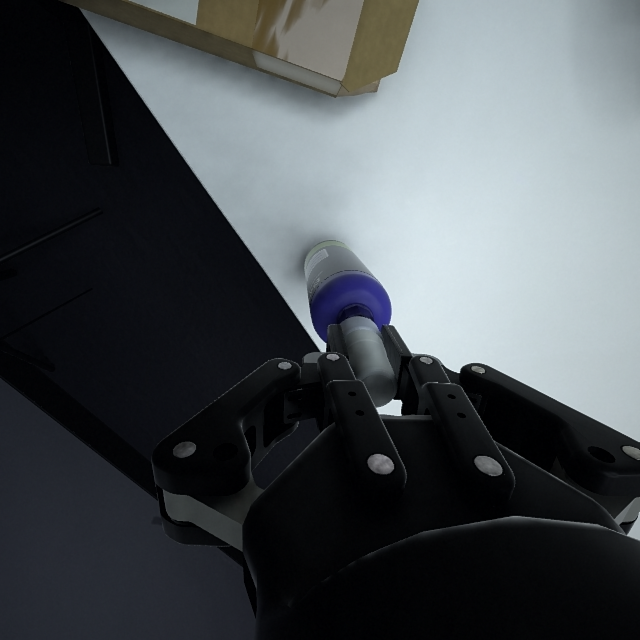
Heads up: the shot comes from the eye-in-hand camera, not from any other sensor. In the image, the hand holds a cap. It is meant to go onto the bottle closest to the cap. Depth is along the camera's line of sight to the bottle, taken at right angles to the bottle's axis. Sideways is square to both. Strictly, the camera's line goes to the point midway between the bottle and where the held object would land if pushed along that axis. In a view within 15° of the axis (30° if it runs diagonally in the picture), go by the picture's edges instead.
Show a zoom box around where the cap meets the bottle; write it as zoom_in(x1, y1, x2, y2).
zoom_in(280, 280, 430, 430)
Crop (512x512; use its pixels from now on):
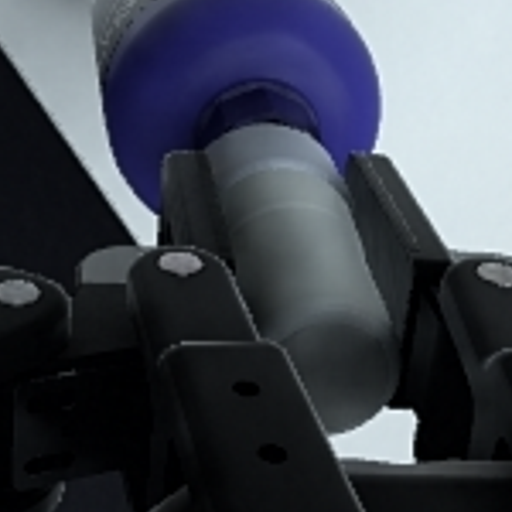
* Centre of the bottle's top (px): [268, 167]
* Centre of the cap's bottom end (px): [261, 196]
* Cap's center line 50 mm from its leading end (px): [323, 371]
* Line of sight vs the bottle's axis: 26°
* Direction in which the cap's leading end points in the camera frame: [-0.05, -0.37, 0.93]
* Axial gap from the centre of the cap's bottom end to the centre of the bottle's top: 0.8 mm
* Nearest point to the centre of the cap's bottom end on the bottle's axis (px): [269, 169]
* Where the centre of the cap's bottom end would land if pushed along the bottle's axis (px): [260, 193]
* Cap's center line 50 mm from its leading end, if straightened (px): [335, 375]
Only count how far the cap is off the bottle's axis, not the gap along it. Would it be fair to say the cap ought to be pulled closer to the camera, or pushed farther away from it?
pulled
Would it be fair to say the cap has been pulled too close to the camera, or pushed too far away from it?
pushed
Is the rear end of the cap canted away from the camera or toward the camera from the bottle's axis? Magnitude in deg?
Toward, 1°
